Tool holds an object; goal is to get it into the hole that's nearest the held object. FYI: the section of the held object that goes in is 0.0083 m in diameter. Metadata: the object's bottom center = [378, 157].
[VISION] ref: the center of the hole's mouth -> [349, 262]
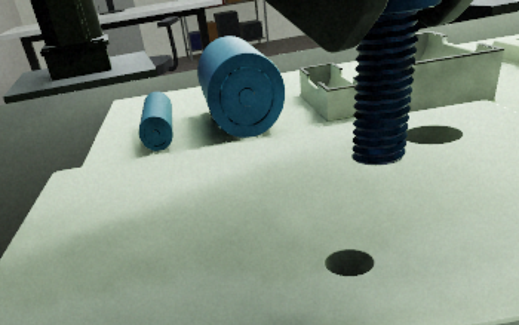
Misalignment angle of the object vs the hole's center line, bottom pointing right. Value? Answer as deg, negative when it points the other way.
-1
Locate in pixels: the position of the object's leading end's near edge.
[378, 166]
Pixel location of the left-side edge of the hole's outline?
[325, 261]
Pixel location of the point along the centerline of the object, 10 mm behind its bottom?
[382, 90]
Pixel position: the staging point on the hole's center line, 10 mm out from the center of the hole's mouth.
[350, 214]
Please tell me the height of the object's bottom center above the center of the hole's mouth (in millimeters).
20.1
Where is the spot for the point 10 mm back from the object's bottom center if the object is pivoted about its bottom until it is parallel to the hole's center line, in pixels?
[381, 90]
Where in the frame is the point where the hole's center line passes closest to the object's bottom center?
[351, 158]
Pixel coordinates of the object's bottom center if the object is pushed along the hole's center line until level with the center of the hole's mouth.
[372, 261]
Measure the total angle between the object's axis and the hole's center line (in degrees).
1
